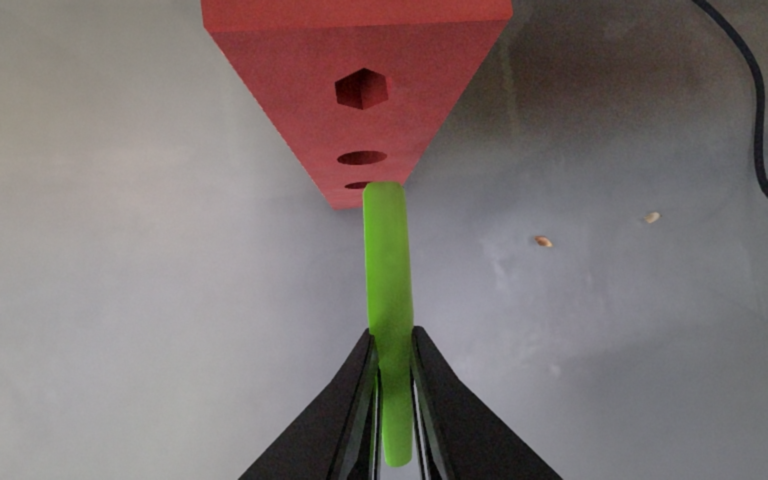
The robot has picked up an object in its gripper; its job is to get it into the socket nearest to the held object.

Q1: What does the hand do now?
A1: Tilt the object's rear end 5° right and 5° towards the camera, pivoting on its leading end. Shift the object 6.8 mm left and 9.5 mm away from the camera. Then guide it straight in.
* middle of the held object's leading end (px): (383, 183)
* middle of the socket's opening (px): (362, 158)
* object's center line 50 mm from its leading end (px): (391, 316)
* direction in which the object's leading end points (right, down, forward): [-0.06, -1.00, -0.06]

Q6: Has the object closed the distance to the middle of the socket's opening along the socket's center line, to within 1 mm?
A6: no
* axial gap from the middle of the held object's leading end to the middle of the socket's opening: 13.8 mm
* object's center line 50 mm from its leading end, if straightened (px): (402, 319)
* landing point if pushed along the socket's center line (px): (378, 146)
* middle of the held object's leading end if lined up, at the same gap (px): (367, 191)
